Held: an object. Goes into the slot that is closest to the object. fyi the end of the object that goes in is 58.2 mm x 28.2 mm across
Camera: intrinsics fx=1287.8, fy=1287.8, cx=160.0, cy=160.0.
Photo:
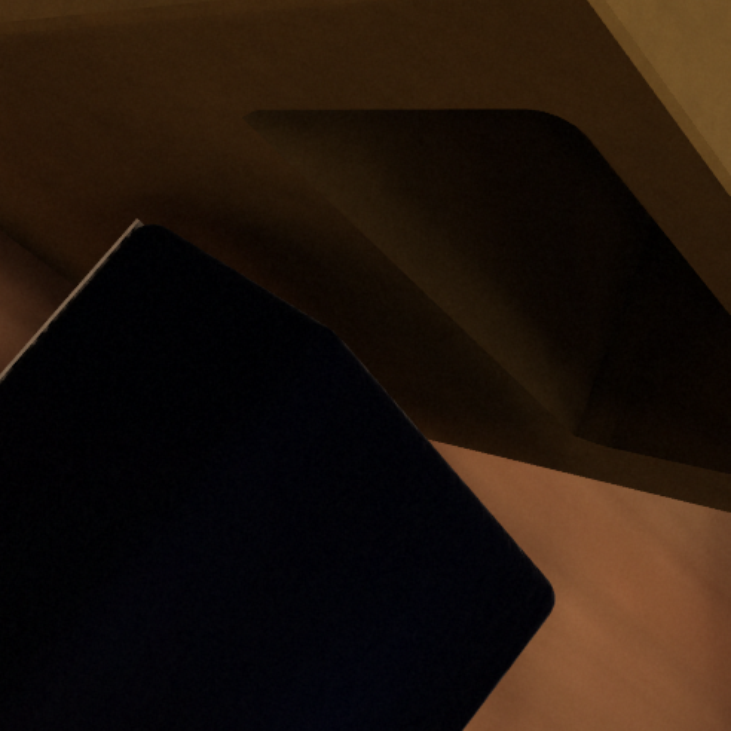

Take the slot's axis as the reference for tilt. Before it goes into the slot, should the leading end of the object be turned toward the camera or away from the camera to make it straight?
away

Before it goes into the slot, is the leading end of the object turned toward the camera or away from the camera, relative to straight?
toward

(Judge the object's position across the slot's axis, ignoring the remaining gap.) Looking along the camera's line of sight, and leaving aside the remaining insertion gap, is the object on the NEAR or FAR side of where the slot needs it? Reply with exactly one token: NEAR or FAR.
FAR

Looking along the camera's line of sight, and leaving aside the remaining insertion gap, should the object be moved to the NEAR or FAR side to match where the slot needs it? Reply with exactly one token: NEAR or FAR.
NEAR

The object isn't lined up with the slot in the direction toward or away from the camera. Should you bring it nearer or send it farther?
Nearer

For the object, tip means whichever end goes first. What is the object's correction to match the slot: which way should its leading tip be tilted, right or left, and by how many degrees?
Left, 15 degrees

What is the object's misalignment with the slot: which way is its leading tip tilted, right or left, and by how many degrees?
Right, 15 degrees

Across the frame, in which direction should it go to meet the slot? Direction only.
right
